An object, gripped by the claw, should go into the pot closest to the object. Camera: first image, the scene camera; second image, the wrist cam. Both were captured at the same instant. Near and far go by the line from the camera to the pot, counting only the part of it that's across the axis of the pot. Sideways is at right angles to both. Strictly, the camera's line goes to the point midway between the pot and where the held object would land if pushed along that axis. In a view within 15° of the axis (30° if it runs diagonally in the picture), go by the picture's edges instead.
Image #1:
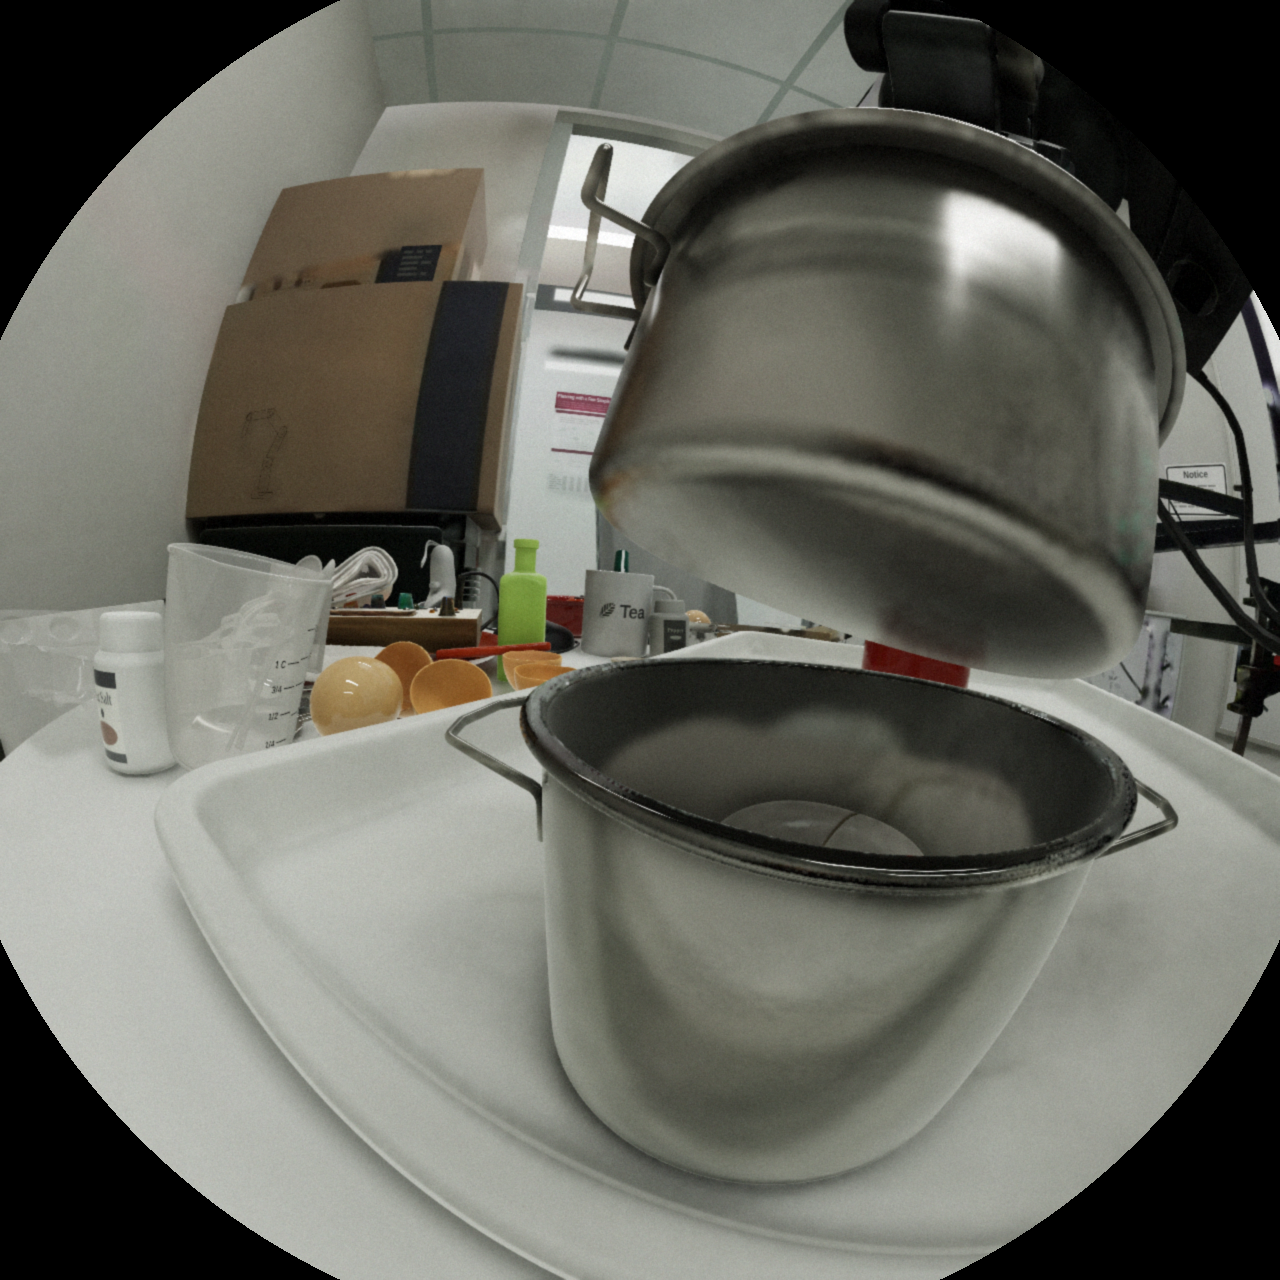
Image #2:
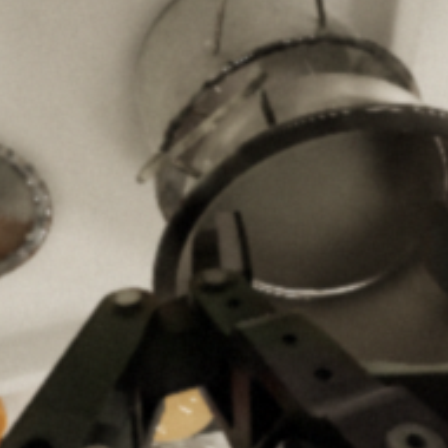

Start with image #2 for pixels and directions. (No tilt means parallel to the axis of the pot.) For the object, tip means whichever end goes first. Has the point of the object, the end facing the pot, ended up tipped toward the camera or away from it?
Away from it
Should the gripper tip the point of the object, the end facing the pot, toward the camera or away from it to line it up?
Toward the camera
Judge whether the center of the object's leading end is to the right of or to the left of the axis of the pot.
Right
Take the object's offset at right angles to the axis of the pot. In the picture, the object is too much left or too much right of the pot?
Too much right
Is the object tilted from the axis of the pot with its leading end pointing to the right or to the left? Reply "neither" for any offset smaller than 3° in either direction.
Right
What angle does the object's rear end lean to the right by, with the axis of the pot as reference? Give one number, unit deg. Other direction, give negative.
-6.1
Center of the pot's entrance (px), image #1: (837, 708)
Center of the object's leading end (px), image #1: (851, 602)
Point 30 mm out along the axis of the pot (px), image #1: (855, 518)
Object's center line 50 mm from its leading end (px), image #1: (905, 346)
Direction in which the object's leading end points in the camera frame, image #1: [-0.32, 0.95, 0.02]
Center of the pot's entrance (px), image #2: (293, 164)
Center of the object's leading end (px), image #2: (318, 195)
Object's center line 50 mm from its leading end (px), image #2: (360, 308)
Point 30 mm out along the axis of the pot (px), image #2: (330, 226)
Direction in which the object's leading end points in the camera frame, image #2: [0.00, -0.45, 0.89]
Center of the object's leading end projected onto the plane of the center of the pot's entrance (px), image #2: (298, 163)
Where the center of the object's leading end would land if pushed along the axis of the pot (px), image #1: (838, 711)
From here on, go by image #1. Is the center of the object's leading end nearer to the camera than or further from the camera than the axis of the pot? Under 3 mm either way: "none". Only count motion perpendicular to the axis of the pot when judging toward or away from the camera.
none
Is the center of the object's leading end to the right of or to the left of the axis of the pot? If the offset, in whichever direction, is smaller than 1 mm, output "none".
none
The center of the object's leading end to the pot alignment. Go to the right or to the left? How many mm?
Left, 0.2 mm
